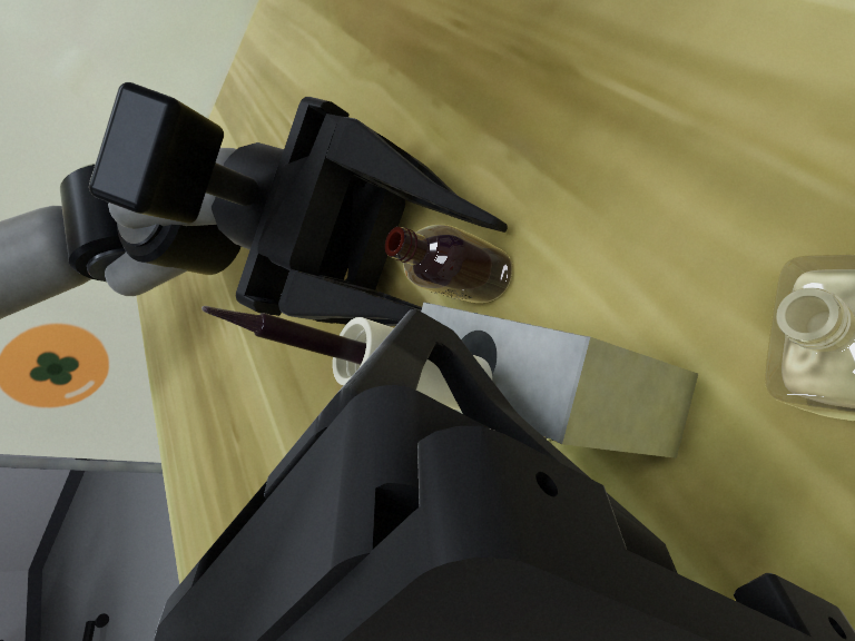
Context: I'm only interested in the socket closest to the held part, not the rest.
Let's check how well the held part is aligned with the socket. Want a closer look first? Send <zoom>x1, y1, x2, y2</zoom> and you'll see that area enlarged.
<zoom>300, 250, 550, 500</zoom>
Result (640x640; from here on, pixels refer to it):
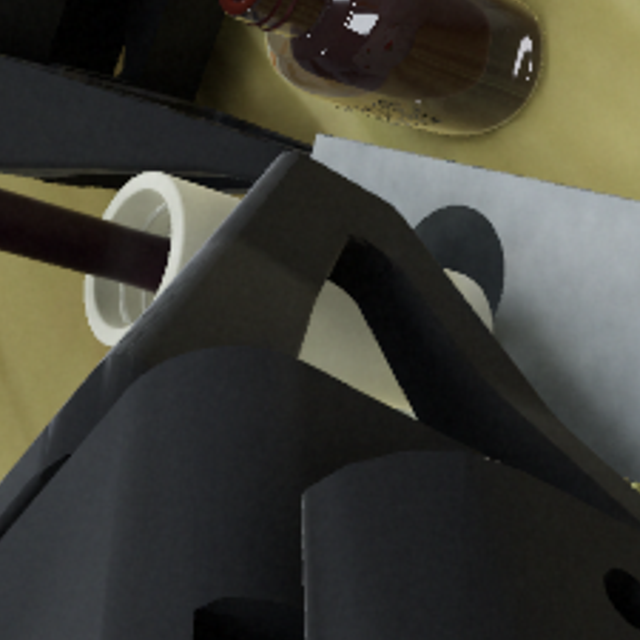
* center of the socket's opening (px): (446, 281)
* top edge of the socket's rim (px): (462, 205)
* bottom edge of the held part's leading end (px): (425, 414)
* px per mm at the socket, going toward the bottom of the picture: 8.9
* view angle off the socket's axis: 45°
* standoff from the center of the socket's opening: 0.2 cm
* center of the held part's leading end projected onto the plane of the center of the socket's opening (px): (452, 345)
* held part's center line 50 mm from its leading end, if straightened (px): (52, 265)
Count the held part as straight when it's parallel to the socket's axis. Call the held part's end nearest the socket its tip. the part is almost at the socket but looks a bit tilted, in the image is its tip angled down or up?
its tip is angled down.
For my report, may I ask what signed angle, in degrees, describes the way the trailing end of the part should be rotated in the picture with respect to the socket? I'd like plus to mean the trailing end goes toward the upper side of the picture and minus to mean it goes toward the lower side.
-3°
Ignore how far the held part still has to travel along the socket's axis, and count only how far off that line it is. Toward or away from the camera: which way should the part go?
Away from the camera
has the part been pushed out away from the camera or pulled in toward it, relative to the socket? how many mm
pulled in toward the camera, 3 mm
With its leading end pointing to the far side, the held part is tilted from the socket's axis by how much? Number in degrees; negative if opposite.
-4
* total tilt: 5°
